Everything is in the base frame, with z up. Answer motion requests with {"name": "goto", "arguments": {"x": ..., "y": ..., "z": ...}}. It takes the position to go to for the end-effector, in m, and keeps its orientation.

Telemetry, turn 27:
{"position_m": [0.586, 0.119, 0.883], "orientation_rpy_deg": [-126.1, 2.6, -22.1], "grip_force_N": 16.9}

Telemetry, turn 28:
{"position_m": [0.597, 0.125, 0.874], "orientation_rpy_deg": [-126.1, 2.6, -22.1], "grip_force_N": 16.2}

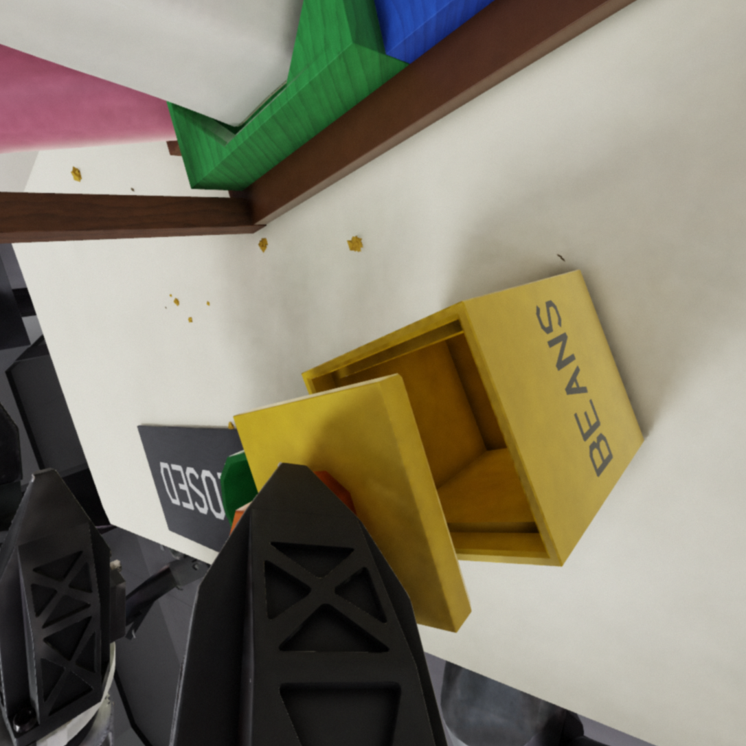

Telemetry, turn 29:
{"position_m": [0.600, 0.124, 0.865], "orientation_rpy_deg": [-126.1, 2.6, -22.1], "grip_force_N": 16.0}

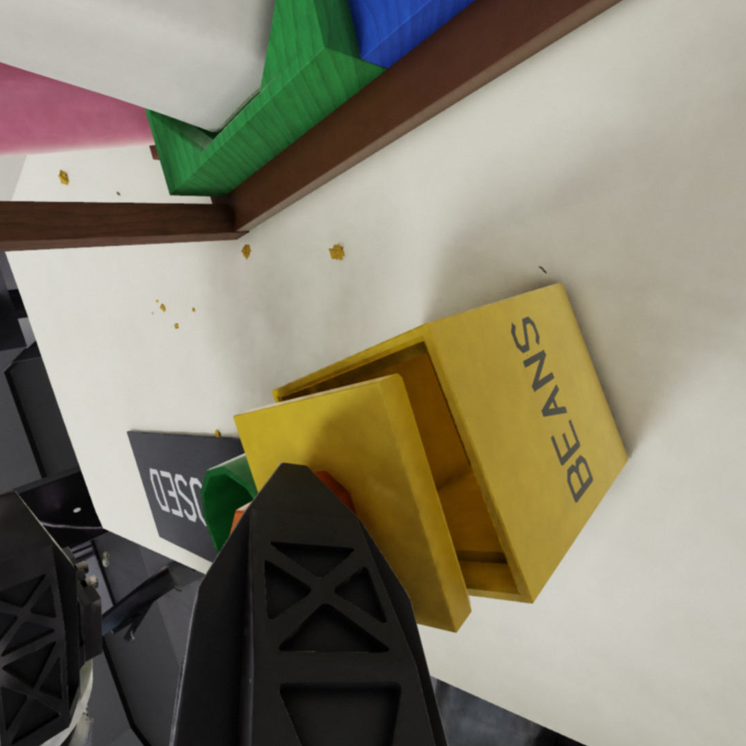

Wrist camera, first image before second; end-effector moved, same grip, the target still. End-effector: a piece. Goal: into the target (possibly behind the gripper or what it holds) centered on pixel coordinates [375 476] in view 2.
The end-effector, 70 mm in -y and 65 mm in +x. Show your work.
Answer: Now at [0.600, 0.124, 0.865]
Move by [0.065, -0.070, 0.000]
x: 0.600 + 0.065 = 0.665
y: 0.124 - 0.070 = 0.054
z: 0.865 + 0.000 = 0.865
Answer: {"name": "goto", "arguments": {"x": 0.665, "y": 0.054, "z": 0.865}}
